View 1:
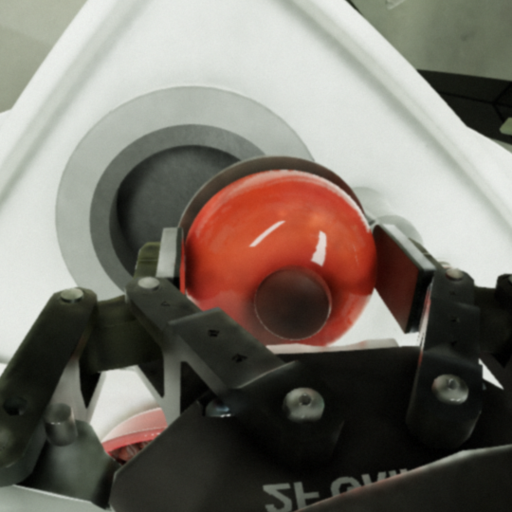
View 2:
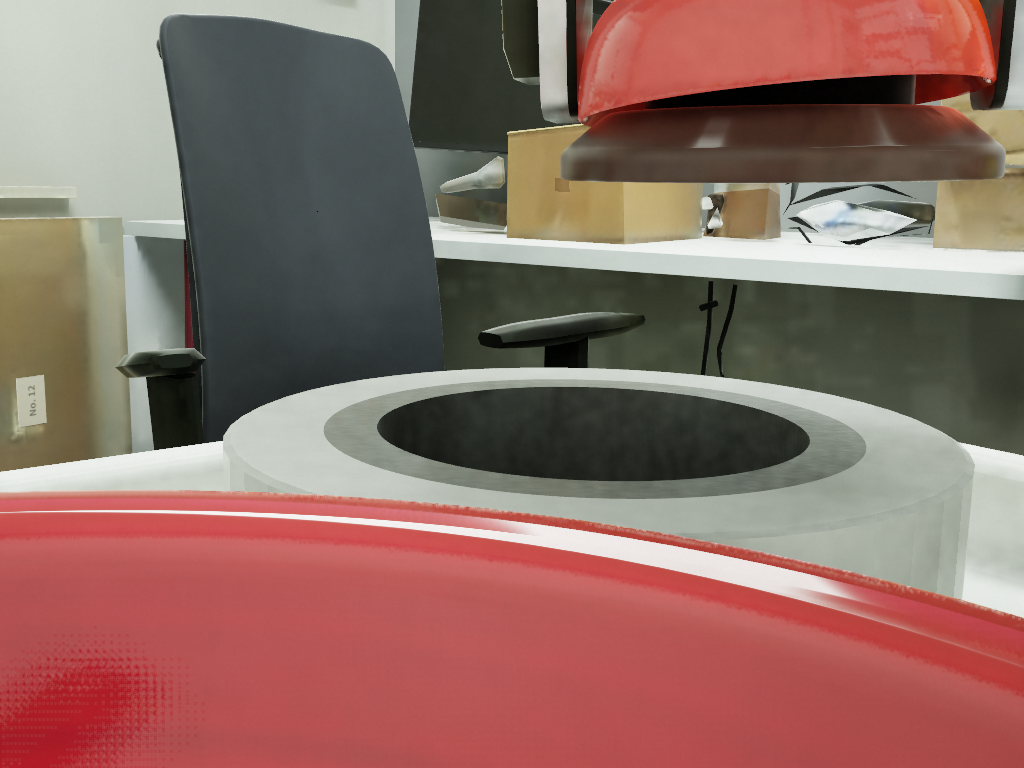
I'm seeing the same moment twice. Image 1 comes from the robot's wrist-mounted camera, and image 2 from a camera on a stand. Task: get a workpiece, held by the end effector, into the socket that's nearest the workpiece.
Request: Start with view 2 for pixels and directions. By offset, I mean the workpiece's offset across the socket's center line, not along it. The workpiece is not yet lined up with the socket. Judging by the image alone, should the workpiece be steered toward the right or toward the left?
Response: Toward the left

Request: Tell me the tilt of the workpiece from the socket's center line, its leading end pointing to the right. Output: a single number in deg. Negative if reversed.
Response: 1

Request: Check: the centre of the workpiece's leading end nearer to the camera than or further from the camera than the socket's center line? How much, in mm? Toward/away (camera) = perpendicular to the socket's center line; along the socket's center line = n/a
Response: Further, 5.0 mm

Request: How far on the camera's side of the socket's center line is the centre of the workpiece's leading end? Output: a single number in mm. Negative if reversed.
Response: -5.0

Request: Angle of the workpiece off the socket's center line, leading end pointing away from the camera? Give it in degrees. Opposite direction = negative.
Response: 1

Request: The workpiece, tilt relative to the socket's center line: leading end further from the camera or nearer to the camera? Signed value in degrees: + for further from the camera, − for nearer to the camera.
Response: 1
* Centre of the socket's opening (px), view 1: [191, 226]
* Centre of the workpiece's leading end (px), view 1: [273, 250]
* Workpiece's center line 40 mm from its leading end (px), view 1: [293, 306]
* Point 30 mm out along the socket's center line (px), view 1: [193, 253]
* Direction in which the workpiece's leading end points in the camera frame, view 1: [0.02, -0.30, 0.95]
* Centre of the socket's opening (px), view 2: [590, 425]
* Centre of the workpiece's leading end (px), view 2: [772, 177]
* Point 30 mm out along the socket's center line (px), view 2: [596, 254]
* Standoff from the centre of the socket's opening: 43.4 mm
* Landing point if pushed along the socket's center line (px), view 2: [758, 427]
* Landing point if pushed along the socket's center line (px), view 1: [255, 212]

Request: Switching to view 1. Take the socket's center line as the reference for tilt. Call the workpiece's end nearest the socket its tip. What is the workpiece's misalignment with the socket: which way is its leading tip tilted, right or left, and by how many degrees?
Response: Right, 2 degrees

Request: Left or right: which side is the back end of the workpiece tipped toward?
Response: Left
